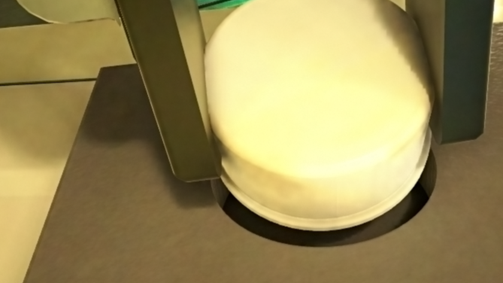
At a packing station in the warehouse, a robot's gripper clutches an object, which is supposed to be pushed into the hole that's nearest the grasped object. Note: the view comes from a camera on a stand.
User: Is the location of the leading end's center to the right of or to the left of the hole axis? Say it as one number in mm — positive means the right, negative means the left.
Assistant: 0
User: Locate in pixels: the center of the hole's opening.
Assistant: (320, 164)
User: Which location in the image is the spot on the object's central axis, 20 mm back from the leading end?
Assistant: (311, 69)
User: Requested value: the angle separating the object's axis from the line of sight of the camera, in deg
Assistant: 26 deg
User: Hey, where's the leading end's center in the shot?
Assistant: (317, 130)
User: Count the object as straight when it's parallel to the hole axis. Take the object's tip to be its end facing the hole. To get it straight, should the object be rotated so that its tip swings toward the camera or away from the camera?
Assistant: Toward the camera
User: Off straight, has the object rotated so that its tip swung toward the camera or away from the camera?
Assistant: Away from the camera
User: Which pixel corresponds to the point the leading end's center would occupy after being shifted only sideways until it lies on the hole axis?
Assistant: (317, 128)
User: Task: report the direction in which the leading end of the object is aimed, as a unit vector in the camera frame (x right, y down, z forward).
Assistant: [0.14, 0.47, 0.87]
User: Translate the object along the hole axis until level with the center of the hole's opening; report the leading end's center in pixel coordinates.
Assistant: (320, 166)
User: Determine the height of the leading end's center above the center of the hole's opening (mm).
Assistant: 8 mm
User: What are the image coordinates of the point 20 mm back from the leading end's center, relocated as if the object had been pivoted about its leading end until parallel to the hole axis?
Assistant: (309, 28)
